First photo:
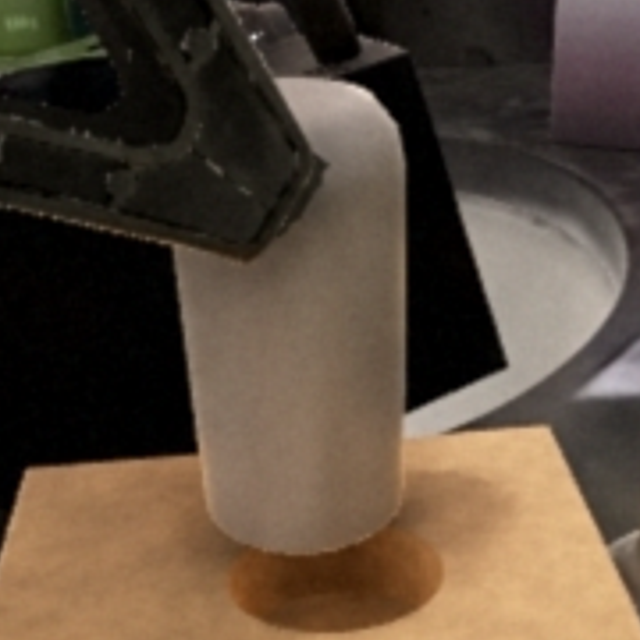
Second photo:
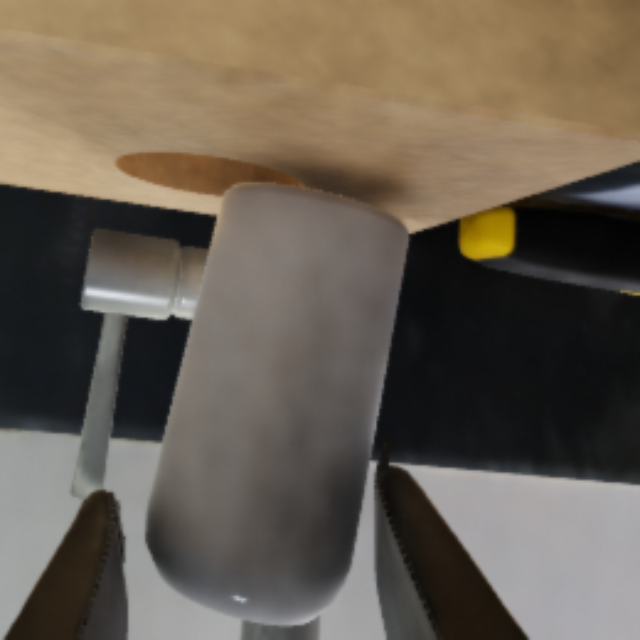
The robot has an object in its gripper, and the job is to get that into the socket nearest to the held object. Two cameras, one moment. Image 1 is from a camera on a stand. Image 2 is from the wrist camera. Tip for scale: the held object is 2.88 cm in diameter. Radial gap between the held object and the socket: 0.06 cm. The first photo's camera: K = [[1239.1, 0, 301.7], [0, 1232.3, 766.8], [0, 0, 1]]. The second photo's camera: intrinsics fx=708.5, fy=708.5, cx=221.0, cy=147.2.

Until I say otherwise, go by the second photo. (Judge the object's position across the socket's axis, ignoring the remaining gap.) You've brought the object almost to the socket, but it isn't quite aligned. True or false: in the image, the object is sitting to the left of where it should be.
False
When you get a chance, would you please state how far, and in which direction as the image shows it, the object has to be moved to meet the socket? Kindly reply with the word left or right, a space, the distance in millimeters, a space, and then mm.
left 17.1 mm
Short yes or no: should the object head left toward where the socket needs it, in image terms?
Yes
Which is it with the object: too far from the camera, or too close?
Too close to the camera, 0.9 mm.
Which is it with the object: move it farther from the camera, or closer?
Move it farther from the camera, 0.9 mm.
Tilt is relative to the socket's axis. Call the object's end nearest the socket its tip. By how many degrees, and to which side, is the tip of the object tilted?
6° to the right
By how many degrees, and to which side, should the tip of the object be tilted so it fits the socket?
6° to the left
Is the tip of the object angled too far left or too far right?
Too far right
